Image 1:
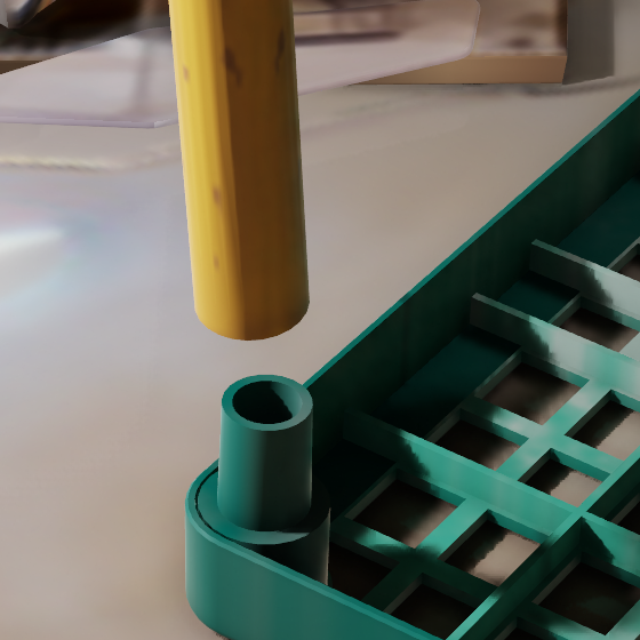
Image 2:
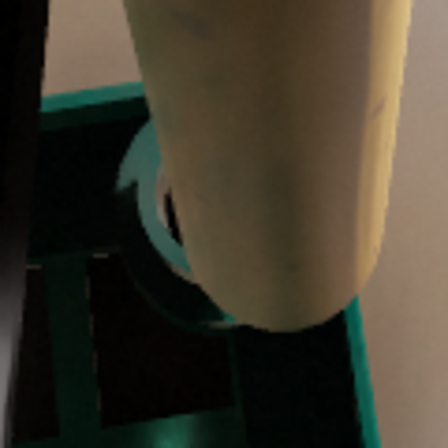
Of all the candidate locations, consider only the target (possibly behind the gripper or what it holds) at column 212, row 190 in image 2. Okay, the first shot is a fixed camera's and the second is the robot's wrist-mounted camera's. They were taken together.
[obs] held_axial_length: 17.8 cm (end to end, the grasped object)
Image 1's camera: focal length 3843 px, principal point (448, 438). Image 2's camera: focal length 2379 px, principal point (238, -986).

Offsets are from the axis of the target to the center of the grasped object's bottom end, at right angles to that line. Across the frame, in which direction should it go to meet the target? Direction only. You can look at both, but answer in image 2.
left

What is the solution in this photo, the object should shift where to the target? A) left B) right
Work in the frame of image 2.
A

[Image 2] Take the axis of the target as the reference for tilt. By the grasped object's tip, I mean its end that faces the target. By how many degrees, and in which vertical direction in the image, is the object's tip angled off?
7° down

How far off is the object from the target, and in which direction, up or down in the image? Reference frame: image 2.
3.2 mm down

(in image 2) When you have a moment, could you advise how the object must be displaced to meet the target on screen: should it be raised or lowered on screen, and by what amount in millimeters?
Raised, 3.2 mm

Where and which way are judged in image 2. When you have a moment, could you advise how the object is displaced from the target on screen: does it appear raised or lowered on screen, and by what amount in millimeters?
Lowered, 3.2 mm
